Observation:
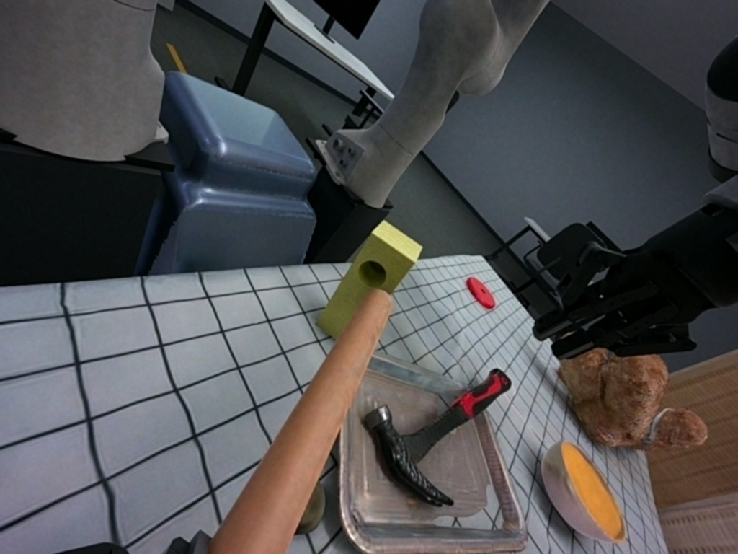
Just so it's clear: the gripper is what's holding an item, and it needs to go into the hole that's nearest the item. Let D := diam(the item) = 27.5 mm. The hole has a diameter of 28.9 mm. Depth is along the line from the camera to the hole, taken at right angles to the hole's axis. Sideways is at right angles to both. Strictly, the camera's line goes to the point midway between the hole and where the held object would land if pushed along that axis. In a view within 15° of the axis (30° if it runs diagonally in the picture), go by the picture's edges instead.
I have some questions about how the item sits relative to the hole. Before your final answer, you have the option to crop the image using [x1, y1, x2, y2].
[300, 240, 460, 400]
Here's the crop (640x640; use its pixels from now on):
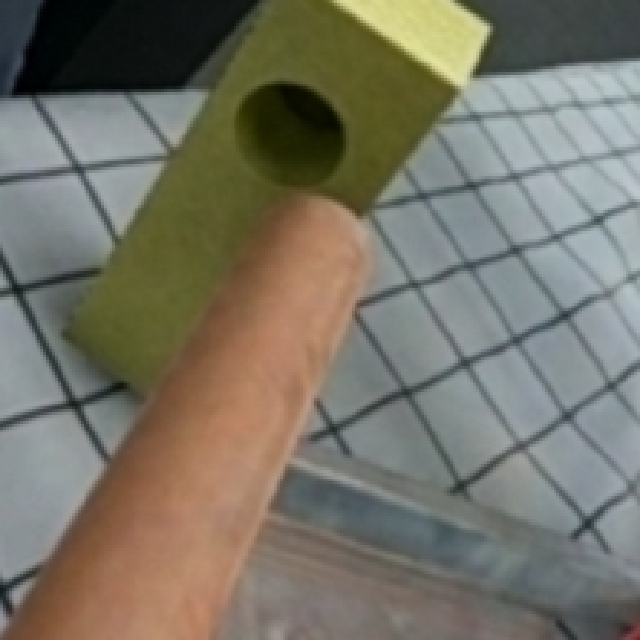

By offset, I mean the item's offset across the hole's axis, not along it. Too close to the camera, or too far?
Too far.

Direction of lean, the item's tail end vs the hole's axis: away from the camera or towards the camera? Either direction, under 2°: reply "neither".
neither

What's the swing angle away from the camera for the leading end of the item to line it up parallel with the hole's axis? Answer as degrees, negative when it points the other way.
1

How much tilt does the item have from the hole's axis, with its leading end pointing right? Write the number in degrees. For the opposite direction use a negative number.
-1

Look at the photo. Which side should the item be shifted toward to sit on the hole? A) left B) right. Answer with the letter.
A

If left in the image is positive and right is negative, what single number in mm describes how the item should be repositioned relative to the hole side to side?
+19.1 mm
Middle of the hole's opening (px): (288, 136)
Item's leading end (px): (315, 245)
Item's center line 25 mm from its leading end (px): (282, 307)
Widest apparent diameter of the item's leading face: 121 px
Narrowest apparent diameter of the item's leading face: 97 px
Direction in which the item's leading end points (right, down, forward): [0.30, -0.45, 0.84]
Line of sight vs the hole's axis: 31°
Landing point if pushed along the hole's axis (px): (346, 190)
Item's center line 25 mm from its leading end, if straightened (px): (282, 304)
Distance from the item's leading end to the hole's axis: 19.6 mm
